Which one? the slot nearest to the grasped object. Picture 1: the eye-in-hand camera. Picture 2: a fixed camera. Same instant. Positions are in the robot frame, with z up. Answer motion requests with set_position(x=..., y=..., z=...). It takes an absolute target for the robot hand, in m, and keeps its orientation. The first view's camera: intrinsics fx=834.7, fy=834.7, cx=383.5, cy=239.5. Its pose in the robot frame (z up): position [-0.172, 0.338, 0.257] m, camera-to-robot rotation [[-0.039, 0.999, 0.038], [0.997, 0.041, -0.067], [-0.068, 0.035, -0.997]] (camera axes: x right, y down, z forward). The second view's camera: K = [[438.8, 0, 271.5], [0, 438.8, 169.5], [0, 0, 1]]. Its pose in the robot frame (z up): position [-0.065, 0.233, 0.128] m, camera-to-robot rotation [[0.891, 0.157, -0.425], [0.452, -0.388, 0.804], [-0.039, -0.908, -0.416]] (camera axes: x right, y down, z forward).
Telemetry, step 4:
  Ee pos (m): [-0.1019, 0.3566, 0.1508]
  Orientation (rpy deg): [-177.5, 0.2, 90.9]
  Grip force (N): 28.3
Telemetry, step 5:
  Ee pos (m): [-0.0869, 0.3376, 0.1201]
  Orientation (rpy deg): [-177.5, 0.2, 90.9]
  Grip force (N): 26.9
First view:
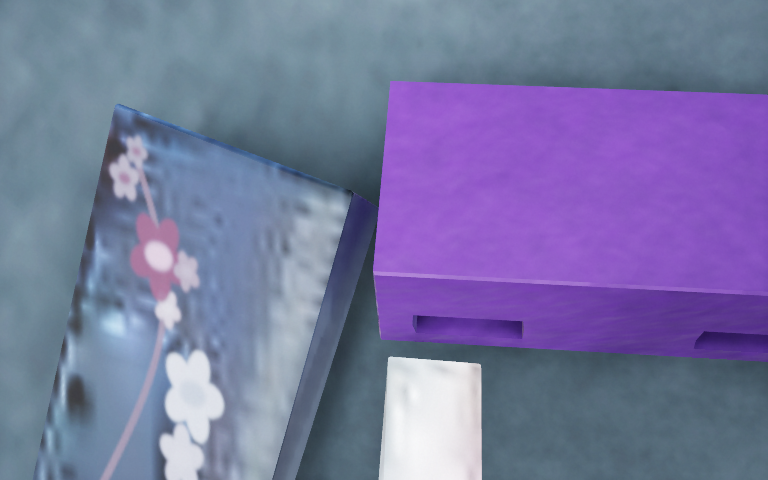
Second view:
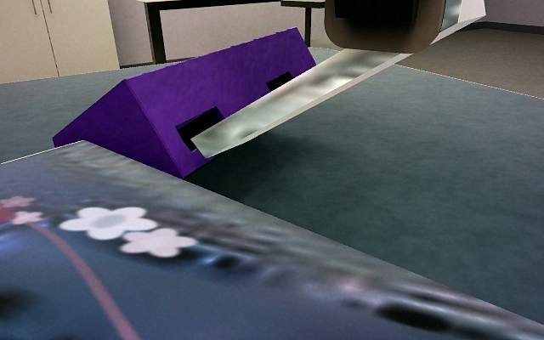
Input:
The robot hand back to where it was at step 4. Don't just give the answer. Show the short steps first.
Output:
Now at [-0.0869, 0.3376, 0.1201]
Move by [-0.0150, 0.0190, 0.0307]
x: -0.0869 - 0.0150 = -0.1019
y: 0.3376 + 0.0190 = 0.3566
z: 0.1201 + 0.0307 = 0.1508
Answer: set_position(x=-0.1019, y=0.3566, z=0.1508)
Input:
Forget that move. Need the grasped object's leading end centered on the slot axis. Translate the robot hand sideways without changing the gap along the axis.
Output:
set_position(x=-0.0897, y=0.3444, z=0.1250)
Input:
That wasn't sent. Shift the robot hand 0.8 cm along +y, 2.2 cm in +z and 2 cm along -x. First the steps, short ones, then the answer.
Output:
Now at [-0.0869, 0.3376, 0.1201]
Move by [-0.0200, 0.0080, 0.0220]
x: -0.0869 - 0.0200 = -0.1069
y: 0.3376 + 0.0080 = 0.3456
z: 0.1201 + 0.0220 = 0.1421
Answer: set_position(x=-0.1069, y=0.3456, z=0.1421)
